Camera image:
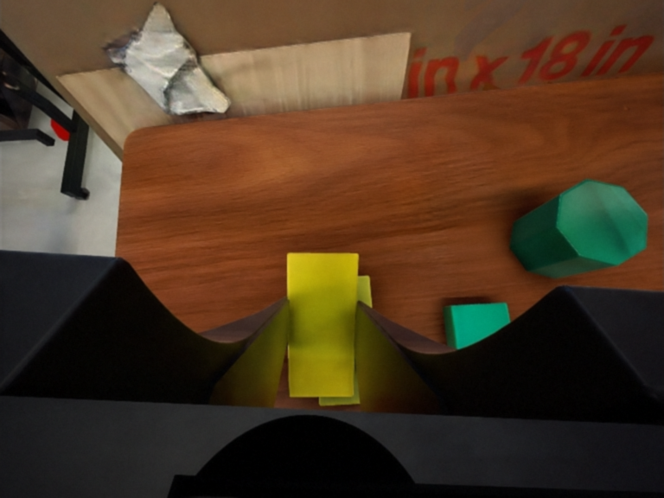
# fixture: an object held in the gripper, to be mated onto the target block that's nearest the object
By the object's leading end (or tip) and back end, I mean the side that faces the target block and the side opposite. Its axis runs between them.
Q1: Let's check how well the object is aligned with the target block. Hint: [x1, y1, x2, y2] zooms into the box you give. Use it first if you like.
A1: [190, 188, 500, 498]
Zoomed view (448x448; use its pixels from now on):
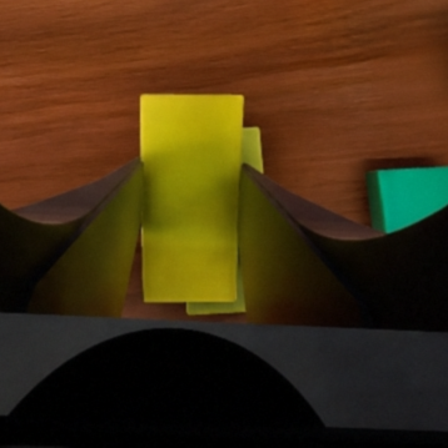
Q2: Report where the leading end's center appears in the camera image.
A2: (191, 201)
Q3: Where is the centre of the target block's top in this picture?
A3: (224, 216)
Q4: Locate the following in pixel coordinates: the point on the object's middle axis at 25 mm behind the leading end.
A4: (192, 202)
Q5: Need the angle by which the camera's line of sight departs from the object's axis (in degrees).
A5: 1°
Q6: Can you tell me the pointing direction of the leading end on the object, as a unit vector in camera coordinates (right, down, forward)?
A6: [-0.04, 0.25, 0.97]
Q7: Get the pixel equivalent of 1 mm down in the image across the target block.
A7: 3.0
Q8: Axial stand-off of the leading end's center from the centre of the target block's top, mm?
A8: Can't tell exactly from nearly end-on: probably 0 to 13 mm. A side view would help.
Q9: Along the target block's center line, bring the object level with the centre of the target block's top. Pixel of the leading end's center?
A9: (192, 201)
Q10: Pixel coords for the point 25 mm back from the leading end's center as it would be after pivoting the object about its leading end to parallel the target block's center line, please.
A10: (185, 203)
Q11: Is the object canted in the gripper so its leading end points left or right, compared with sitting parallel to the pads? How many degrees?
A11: Right, 1°
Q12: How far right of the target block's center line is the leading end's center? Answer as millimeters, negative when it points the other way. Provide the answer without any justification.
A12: -10.9
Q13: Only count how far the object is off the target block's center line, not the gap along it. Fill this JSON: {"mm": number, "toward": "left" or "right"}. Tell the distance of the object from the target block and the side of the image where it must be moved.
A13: {"mm": 10.9, "toward": "right"}
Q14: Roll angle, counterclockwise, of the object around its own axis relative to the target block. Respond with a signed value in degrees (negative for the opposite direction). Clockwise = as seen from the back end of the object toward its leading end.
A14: -3
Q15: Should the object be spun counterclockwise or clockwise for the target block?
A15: Counterclockwise
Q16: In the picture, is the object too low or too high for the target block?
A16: It's too high in the picture.
